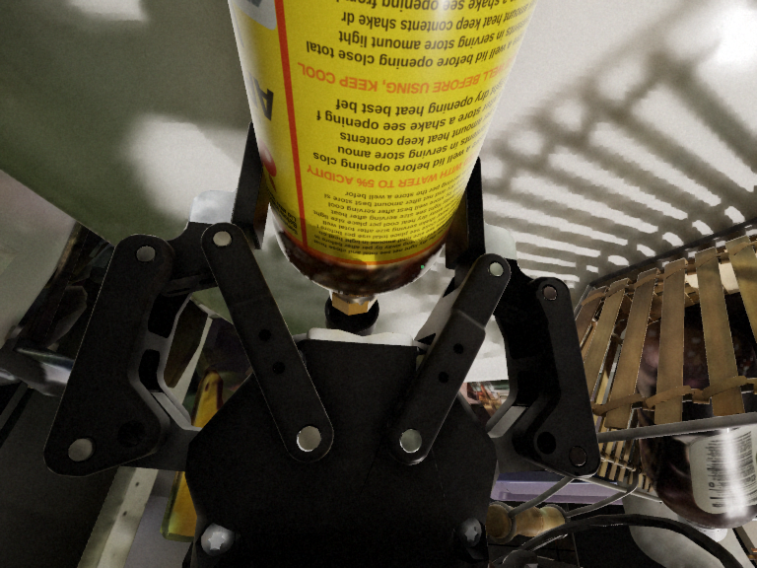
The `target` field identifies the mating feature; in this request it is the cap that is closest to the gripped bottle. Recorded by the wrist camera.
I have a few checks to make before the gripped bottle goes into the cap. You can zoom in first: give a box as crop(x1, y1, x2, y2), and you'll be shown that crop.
crop(230, 170, 410, 350)
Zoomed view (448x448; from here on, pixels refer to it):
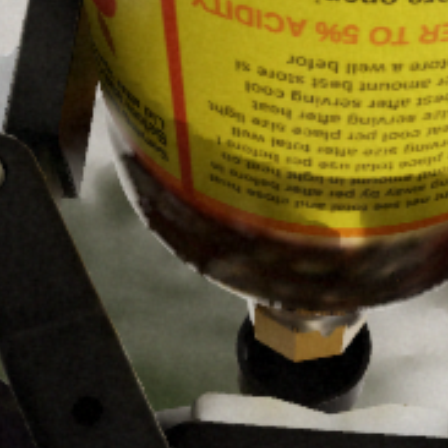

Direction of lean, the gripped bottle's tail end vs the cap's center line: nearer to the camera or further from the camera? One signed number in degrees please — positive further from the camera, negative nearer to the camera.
0

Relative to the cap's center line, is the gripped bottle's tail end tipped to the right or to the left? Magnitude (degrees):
1° left

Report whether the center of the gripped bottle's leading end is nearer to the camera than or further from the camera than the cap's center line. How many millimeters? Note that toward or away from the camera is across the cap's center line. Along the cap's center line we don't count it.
1.6 mm further

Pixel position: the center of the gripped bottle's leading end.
(306, 310)

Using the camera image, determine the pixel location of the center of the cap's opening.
(304, 343)

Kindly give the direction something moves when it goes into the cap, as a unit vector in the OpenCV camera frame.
[-0.11, 0.54, 0.83]

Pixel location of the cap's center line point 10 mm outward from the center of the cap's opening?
(306, 321)

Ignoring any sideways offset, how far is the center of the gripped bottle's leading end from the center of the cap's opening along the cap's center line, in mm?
11.9 mm

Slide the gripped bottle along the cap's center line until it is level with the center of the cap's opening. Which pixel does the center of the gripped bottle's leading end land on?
(303, 337)

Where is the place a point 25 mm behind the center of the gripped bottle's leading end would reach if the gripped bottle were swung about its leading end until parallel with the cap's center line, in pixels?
(312, 243)
